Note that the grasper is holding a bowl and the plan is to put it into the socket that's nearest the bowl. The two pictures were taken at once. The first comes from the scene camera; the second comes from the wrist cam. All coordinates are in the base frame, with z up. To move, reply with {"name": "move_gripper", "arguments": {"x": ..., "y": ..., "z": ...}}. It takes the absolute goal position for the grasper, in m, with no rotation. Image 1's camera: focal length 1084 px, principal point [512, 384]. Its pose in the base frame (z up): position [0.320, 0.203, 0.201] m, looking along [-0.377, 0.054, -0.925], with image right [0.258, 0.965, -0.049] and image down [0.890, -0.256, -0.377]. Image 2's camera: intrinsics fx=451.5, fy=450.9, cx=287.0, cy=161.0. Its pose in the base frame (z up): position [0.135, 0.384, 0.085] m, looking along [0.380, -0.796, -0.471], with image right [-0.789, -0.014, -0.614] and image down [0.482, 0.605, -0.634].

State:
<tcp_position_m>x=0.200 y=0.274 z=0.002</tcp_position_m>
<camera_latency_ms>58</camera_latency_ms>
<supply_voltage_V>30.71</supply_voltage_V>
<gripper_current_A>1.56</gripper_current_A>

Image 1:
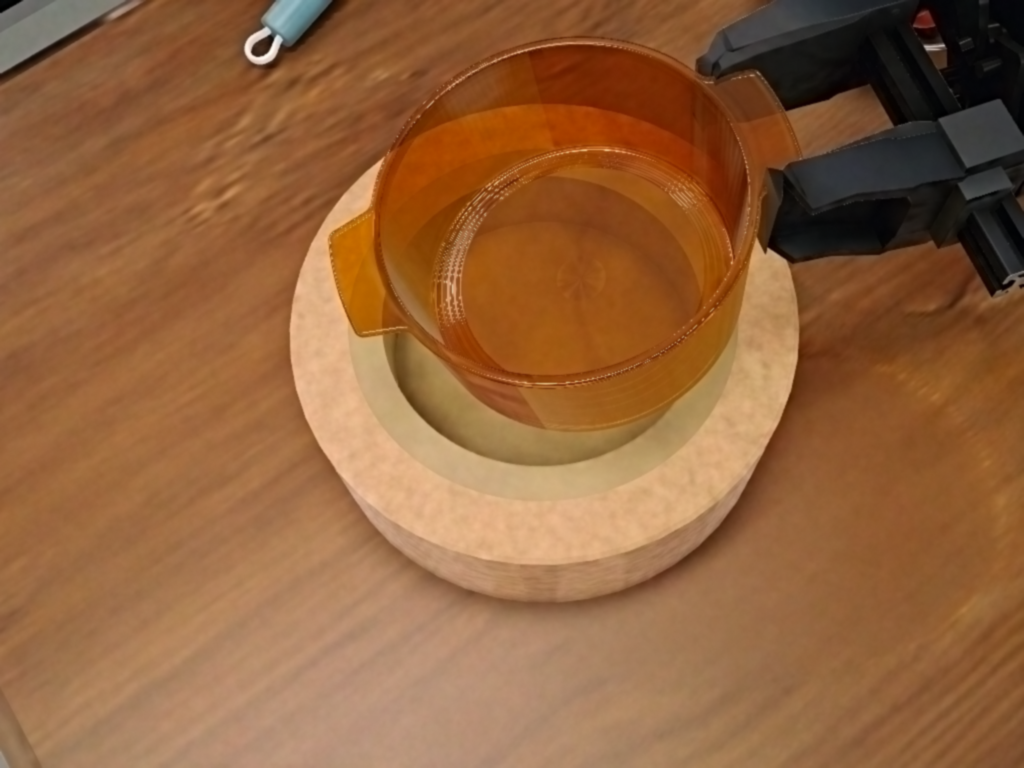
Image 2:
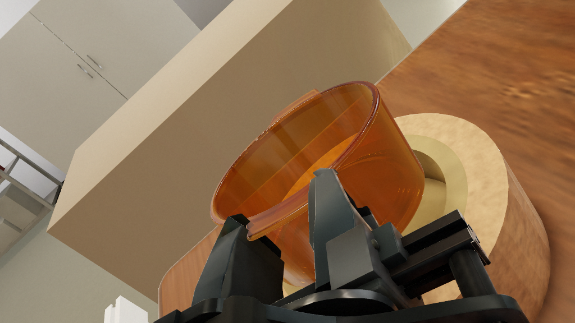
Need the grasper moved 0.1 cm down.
{"name": "move_gripper", "arguments": {"x": 0.200, "y": 0.274, "z": 0.001}}

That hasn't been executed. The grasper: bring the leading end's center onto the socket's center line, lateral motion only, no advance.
{"name": "move_gripper", "arguments": {"x": 0.198, "y": 0.264, "z": 0.002}}
